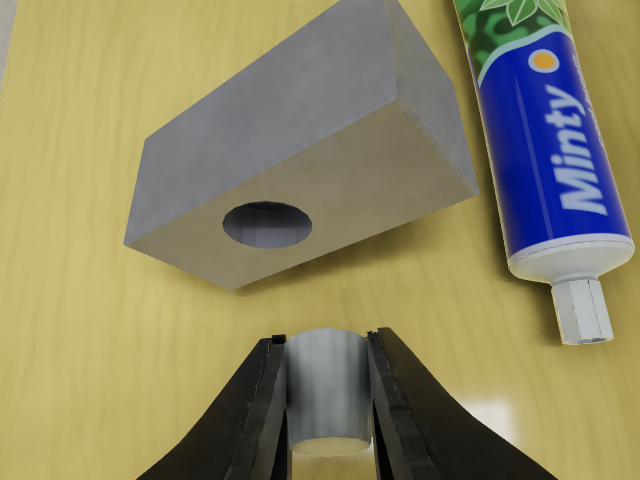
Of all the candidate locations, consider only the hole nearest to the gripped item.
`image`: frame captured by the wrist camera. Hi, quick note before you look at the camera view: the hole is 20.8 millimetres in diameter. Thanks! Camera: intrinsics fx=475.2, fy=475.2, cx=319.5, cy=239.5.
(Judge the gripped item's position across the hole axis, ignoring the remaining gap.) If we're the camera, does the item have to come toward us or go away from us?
away from us
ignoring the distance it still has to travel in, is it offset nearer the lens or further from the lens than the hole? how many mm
nearer the lens, 1.4 mm
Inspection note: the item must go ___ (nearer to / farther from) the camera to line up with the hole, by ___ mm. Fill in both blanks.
Farther from, 1.4 mm
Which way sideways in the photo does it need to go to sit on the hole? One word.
left
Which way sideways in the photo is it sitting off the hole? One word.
right
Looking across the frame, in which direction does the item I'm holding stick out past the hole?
To the right.
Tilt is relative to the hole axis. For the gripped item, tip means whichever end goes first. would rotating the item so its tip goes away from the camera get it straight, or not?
no
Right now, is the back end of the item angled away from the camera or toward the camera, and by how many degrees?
Toward the camera, 6 degrees
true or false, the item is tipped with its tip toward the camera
false
